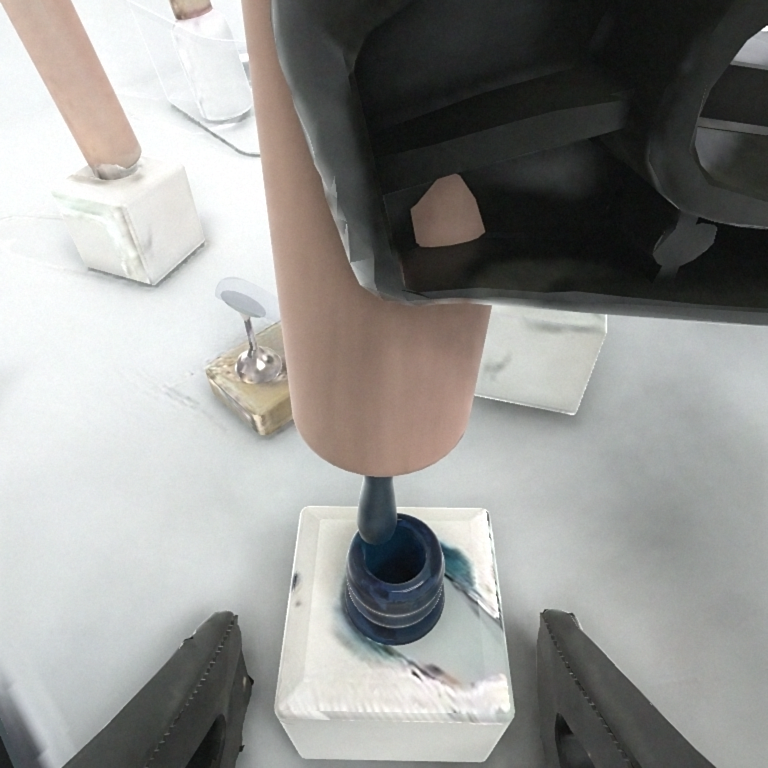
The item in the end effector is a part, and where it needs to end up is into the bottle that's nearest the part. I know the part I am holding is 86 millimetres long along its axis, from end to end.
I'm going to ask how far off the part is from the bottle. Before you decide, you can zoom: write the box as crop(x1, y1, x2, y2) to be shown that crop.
crop(230, 380, 500, 650)
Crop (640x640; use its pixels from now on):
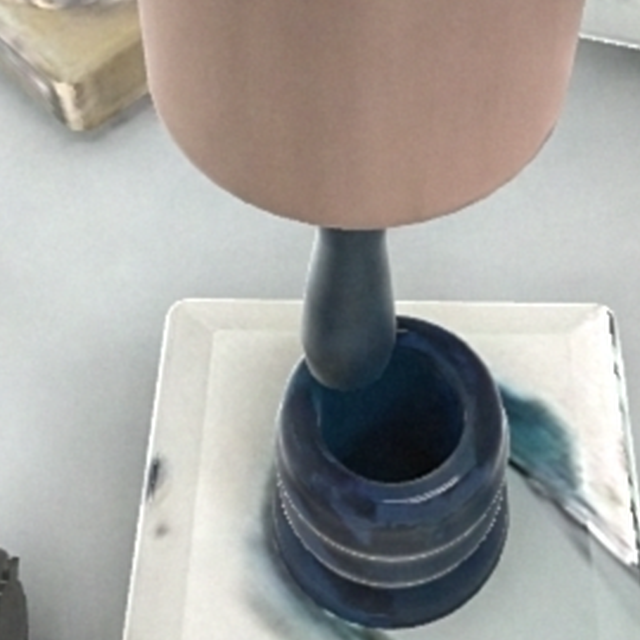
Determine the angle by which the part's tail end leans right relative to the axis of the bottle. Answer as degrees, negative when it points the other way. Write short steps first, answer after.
Lower end at (346, 360)
20 mm back along its center line: (355, 132)
If it were straight, that would be at (338, 117)
The difference has a component of 17.3 px right
At about 24.92 px/mm, that's 17.3 / 24.92 = 0.7 mm
Its tail end leans asin(0.7 / 20) = 2° that way, so its lower end points left
Answer: 2
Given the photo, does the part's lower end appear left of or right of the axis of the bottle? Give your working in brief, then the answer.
Lower end at (346, 360), bottle at (391, 405)
Gap along the axis ≈ 1.1 mm
Pushed straight in, it lands at (347, 370)
Its miss has a component of 44.4 px left
Scale that way ≈ 19.44 px/mm
Offset = 44.4 / 19.44 = 2.3 mm
Answer: Left
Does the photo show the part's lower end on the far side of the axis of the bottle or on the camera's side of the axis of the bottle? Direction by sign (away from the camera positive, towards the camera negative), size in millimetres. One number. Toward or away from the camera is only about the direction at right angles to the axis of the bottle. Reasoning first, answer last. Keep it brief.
Lower end at (346, 360), bottle at (391, 405)
Gap along the axis ≈ 1.1 mm
Pushed straight in, it lands at (347, 370)
Its miss has a component of 35.0 px away from the camera
Scale that way ≈ 17.99 px/mm
Offset = 35.0 / 17.99 = 1.9 mm
Answer: 1.9
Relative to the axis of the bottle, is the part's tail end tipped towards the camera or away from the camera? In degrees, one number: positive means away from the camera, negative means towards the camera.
-2
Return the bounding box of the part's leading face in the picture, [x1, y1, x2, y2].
[304, 321, 389, 400]
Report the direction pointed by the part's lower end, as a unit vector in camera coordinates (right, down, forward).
[-0.03, 0.66, 0.75]
